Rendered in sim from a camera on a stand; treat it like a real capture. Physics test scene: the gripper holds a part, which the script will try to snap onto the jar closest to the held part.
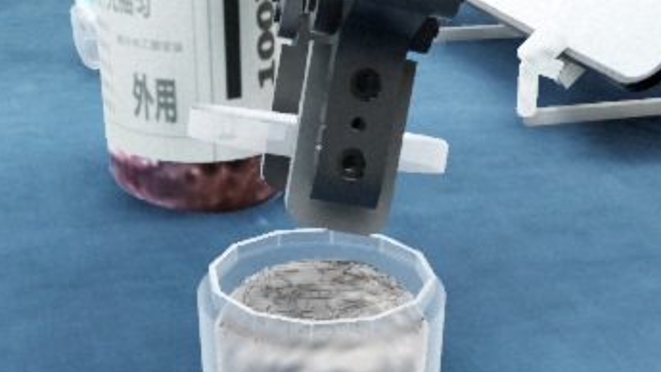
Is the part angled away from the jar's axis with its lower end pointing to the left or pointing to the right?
Left

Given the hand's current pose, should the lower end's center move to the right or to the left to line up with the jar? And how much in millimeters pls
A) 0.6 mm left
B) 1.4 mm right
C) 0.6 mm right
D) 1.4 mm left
B

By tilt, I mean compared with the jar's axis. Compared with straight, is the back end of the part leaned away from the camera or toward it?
Away from the camera

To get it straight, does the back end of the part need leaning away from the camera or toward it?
Toward the camera

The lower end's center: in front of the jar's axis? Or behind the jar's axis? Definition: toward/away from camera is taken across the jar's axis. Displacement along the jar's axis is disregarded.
Behind

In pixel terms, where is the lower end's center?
(317, 152)

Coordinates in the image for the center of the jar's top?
(322, 272)

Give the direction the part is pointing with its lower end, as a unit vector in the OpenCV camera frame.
[-0.15, 0.96, 0.23]

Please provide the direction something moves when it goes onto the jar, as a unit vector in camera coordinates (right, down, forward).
[-0.03, 0.87, 0.49]

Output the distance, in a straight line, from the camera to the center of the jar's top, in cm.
28.5 cm

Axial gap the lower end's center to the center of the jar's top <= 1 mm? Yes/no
No

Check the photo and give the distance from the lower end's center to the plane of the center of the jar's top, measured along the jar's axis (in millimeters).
26.6 mm

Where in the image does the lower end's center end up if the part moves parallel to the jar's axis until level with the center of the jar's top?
(316, 254)
